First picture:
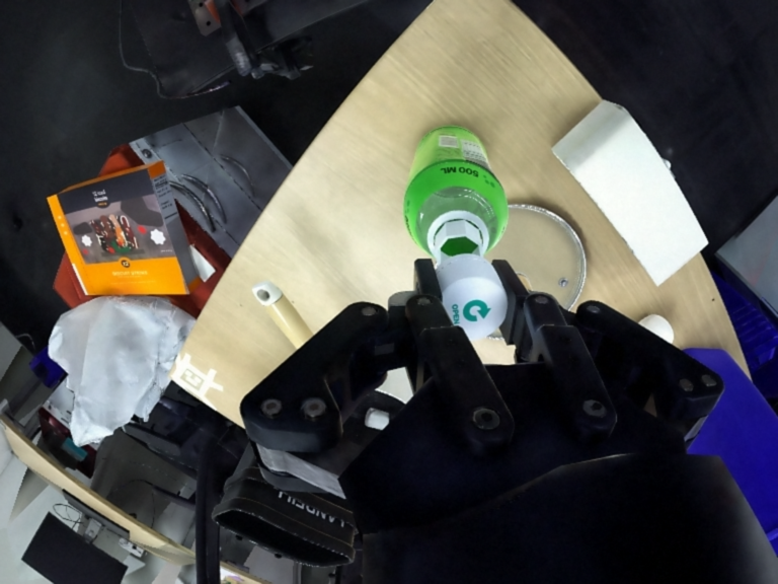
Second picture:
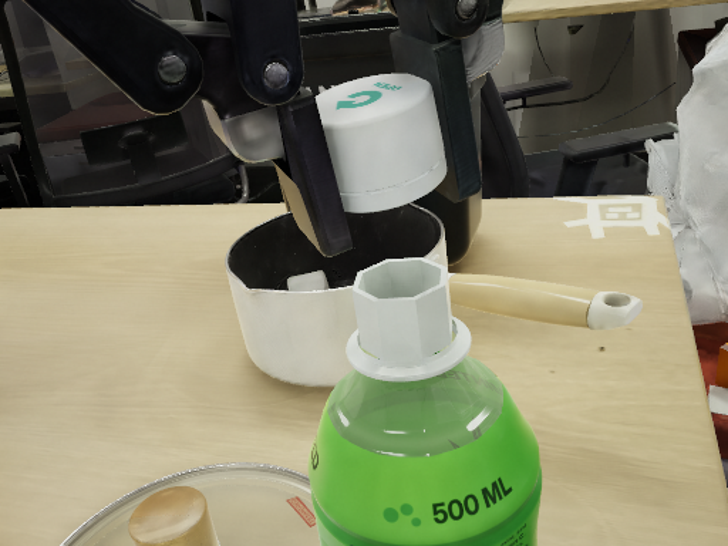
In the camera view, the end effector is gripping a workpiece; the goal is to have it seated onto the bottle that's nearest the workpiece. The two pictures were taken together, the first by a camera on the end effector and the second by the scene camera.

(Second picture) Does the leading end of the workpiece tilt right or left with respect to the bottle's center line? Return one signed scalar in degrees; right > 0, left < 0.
5

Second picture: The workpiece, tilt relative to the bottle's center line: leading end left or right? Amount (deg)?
Right, 5°

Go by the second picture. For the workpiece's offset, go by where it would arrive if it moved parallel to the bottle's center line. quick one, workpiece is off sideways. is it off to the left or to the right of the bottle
to the left

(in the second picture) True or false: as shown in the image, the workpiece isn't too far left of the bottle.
False

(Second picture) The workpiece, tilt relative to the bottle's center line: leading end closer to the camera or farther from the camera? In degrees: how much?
Farther, 6°

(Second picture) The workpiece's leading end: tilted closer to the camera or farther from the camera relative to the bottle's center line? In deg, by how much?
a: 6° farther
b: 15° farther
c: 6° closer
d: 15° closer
a
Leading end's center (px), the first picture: [463, 284]
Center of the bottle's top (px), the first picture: [459, 256]
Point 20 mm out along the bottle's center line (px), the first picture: [461, 277]
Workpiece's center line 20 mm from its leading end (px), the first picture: [472, 310]
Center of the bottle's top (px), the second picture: [399, 278]
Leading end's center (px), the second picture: [383, 181]
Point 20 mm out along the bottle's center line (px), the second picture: [390, 203]
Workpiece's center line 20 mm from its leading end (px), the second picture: [364, 99]
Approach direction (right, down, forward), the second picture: [0.13, 0.89, 0.44]
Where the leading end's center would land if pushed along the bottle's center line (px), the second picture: [396, 278]
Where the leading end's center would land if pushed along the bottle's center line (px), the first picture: [461, 257]

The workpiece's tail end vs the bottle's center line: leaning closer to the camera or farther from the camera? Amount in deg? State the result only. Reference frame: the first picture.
Closer, 2°

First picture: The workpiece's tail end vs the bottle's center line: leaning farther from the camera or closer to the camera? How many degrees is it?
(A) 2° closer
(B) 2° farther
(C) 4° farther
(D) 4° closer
A
